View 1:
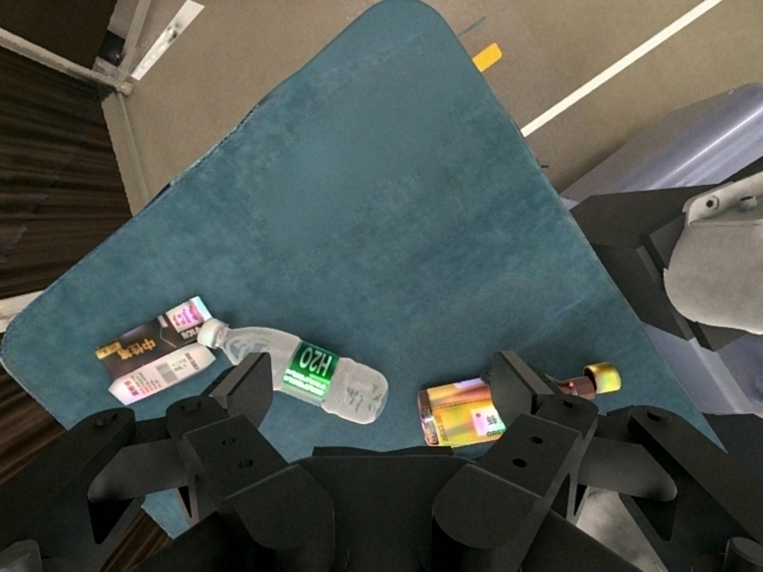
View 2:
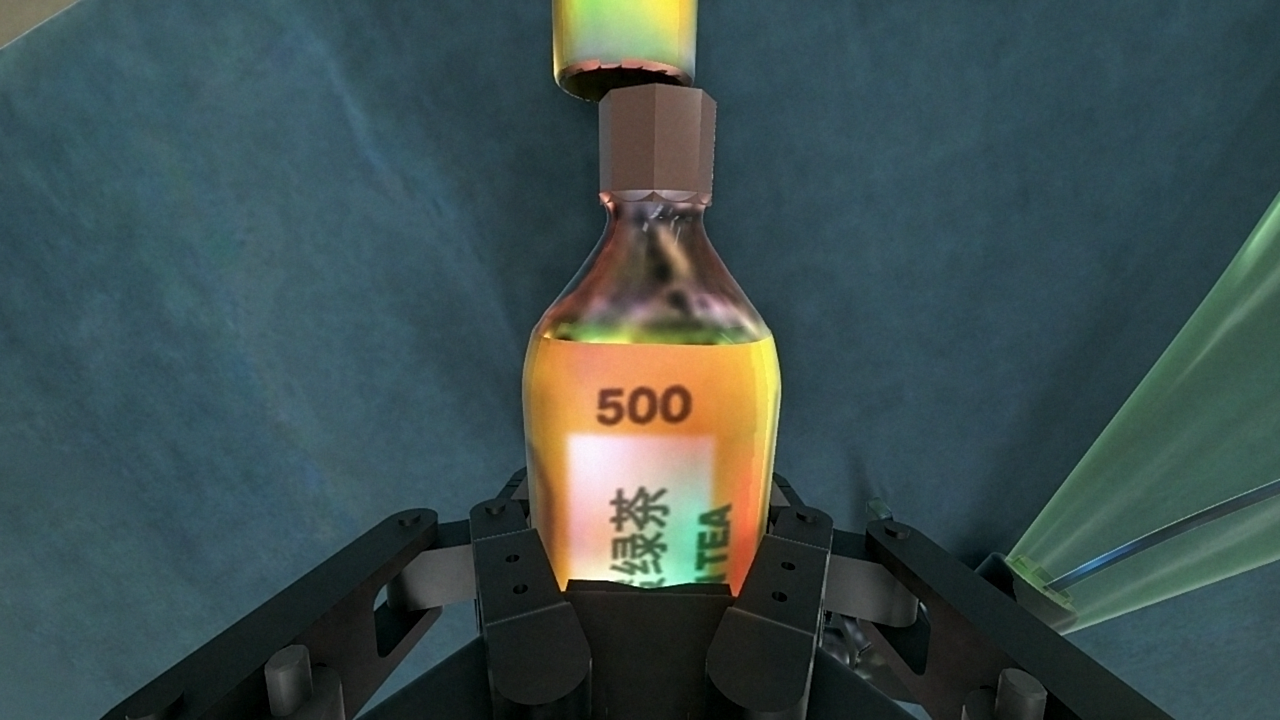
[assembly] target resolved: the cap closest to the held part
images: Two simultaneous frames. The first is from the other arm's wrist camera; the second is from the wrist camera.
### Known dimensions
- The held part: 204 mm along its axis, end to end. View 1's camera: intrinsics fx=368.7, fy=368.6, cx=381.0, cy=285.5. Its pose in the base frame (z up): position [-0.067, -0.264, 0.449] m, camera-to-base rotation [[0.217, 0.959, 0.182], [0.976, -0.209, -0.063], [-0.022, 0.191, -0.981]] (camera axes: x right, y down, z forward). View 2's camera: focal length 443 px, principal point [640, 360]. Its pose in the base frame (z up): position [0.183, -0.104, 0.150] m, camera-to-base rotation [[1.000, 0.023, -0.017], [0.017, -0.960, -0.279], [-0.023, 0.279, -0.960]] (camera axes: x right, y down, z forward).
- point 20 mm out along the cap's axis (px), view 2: [624, 178]

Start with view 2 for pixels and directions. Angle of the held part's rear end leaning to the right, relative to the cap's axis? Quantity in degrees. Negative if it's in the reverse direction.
0
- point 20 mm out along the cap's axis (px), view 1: [573, 383]
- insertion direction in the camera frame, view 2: [0.02, -0.96, -0.28]
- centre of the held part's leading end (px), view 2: [657, 102]
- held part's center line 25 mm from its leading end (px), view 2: [654, 213]

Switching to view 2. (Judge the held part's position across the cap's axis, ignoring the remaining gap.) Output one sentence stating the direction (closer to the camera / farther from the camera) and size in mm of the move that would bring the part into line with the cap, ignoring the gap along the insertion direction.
Move it 2.6 mm farther from the camera.

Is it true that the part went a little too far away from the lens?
No
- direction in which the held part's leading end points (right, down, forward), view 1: [0.97, -0.22, -0.06]
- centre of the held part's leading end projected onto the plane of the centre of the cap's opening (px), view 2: [657, 85]

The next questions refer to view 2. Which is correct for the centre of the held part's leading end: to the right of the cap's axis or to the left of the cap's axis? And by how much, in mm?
7.8 mm right
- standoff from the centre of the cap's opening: 3.5 mm
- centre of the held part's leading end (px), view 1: [589, 387]
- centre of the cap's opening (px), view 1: [590, 379]

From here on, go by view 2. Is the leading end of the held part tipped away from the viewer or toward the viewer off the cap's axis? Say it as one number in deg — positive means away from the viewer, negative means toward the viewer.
0
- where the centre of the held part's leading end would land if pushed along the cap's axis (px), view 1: [592, 386]
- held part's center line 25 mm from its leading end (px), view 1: [568, 391]
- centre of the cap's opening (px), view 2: [624, 88]

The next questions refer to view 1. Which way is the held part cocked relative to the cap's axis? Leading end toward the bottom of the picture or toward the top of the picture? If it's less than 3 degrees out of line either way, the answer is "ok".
ok

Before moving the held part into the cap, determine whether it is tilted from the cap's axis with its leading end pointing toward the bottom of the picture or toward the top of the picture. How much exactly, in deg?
0 degrees

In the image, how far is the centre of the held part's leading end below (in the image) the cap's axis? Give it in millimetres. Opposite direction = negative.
8.0

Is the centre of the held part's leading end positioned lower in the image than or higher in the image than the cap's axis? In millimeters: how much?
8.0 mm lower
